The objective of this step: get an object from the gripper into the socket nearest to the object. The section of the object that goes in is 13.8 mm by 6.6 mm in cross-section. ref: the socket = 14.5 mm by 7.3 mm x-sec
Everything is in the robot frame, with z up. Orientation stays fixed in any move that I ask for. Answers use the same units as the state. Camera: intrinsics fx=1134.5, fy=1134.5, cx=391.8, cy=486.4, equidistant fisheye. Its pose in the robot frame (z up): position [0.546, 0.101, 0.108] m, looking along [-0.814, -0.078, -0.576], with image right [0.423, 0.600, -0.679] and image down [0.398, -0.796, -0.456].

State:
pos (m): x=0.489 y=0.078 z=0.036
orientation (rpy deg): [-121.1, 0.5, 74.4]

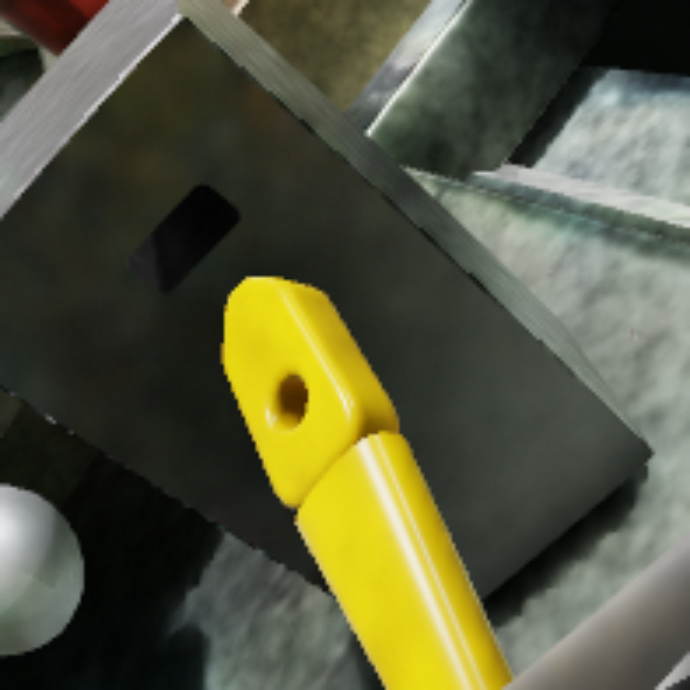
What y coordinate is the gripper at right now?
0.078 m
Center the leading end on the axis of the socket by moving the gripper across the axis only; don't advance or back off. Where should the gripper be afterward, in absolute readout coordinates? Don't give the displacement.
x=0.487 y=0.073 z=0.039
